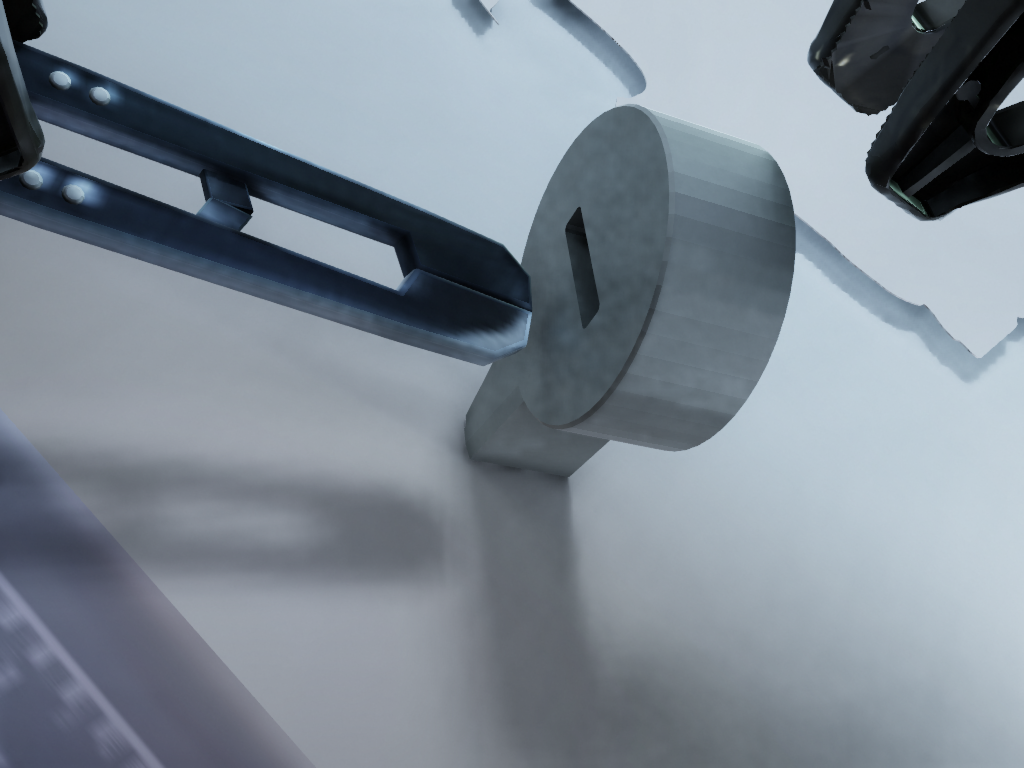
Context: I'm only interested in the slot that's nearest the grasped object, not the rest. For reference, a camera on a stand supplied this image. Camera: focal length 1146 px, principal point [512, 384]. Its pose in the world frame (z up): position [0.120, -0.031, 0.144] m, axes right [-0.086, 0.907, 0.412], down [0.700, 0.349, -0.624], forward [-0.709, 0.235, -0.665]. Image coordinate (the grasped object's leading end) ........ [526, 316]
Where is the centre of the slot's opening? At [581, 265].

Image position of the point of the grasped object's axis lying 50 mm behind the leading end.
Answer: [218, 204]
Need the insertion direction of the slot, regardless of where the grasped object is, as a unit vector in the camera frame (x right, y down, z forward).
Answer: [0.90, 0.19, 0.38]
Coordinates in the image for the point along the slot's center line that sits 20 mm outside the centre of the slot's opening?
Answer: [458, 233]
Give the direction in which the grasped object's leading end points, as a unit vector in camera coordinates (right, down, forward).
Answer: [0.84, 0.28, 0.47]
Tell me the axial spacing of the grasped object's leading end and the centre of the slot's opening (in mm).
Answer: 3.4 mm
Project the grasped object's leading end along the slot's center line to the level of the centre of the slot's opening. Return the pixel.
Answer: [545, 321]
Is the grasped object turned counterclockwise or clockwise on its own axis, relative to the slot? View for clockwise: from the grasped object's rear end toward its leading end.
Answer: Clockwise
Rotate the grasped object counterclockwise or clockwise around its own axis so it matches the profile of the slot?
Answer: Counterclockwise
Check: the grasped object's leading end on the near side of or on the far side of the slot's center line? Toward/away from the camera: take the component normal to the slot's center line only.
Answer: Far side
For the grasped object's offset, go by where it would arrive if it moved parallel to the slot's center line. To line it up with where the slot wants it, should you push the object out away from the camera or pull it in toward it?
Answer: Pull in
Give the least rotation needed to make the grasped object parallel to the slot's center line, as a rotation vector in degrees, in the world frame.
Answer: [8, 2, 0]
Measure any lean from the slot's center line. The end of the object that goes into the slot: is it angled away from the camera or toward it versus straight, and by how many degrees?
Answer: Away from the camera, 4.9°
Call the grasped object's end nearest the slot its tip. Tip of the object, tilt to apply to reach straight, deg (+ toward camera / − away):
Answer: 4.9°
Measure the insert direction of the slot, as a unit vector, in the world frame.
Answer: [-0.22, 0.98, 0.00]
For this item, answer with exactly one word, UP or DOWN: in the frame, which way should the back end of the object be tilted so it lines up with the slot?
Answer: DOWN
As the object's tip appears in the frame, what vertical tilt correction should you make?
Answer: Tip tilted up
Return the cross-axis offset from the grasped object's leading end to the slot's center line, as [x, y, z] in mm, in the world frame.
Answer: [-0.1, 0.0, 12.4]
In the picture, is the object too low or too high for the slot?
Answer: It's too low in the picture.
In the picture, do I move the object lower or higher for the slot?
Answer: Move it higher in the picture.
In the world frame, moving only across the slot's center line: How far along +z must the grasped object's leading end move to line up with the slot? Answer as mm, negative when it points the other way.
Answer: +12.4
